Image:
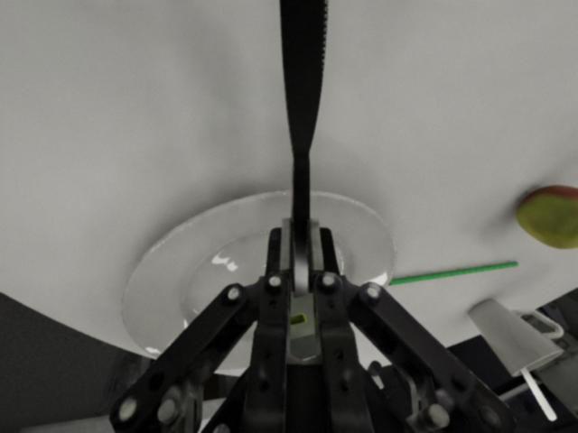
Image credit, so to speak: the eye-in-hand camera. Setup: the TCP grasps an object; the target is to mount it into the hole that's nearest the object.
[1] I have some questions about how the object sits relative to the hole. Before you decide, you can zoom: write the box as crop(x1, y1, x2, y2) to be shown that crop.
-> crop(250, 240, 350, 340)
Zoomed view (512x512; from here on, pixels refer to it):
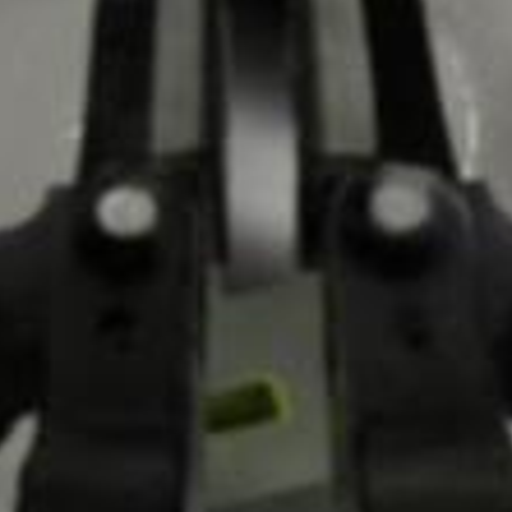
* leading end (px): (254, 282)
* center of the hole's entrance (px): (230, 408)
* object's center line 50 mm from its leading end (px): (255, 43)
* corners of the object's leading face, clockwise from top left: (215, 282), (287, 266), (293, 283), (220, 299)
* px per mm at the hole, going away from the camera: 5.6
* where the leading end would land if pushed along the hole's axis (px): (229, 408)
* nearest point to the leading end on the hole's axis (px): (255, 283)
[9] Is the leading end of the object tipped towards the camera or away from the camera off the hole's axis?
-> away
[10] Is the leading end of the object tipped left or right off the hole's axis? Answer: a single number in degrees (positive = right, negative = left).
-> 7
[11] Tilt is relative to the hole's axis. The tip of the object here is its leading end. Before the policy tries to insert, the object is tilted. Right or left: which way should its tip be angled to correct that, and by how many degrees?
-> Left, 7 degrees
